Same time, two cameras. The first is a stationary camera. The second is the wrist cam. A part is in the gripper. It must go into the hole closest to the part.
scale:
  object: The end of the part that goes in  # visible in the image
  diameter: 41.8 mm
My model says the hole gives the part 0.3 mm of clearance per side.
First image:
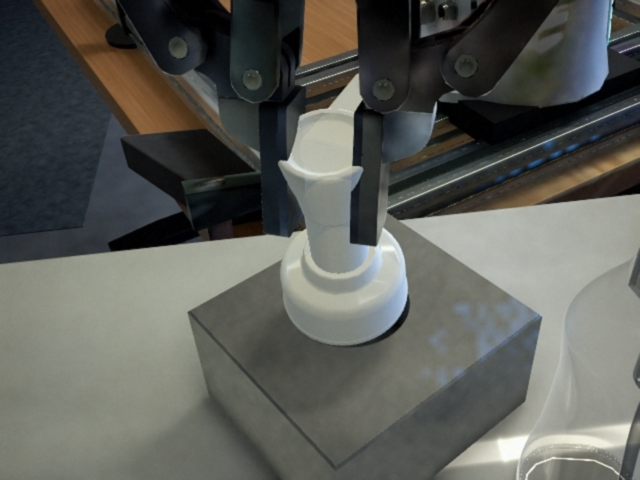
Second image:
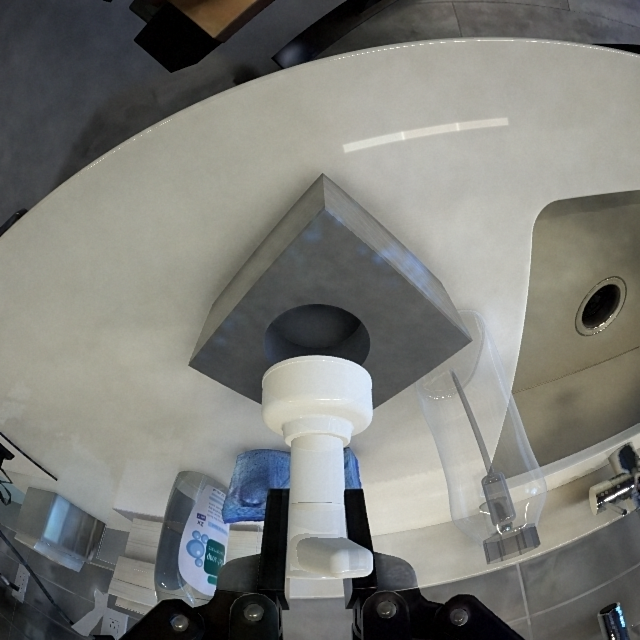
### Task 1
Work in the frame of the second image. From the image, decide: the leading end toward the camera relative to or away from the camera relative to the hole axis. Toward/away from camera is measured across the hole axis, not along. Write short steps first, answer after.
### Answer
The second image: leading end at (316, 385), hole at (316, 348)
The first image: leading end at (345, 291), hole at (349, 302)
Let g be the gap along the axis, d the offset away from the second image's camera, and s the offset to the right in the second image
s ≈ 0.0 mm
In the second image it looks 14.3 mm out along the axis: 0.68 g + 0.74 d = 14.3
In the first image it looks 3.8 mm out along the axis: 0.7 g - 0.7 d - 0.14 s = 3.8
Solving: g = 12.9 mm, d = 7.5 mm
=> away
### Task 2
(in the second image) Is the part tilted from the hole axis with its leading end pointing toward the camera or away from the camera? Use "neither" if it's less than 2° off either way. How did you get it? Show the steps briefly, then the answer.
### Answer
If it were straight, the part would be seen about 49° from end-on
It's seen about 62° from end-on
Its back end leans 62 - 49 = 13° away from the camera, so its leading end points toward the camera
=> toward
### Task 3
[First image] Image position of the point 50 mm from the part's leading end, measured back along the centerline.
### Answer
(330, 193)
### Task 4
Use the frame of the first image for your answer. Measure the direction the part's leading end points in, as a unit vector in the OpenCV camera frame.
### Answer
[0.11, 0.61, 0.79]
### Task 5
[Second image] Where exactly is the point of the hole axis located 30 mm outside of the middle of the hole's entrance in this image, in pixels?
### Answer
(316, 408)
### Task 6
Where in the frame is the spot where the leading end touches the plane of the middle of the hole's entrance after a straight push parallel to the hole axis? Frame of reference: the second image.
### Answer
(316, 361)
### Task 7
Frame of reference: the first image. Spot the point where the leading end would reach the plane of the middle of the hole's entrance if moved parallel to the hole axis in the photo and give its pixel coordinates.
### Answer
(346, 317)
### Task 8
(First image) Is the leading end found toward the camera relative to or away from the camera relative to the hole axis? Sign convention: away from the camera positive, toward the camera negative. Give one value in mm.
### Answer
-7.4
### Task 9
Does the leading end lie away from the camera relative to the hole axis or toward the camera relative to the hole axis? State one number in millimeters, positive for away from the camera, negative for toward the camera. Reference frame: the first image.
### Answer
-7.4
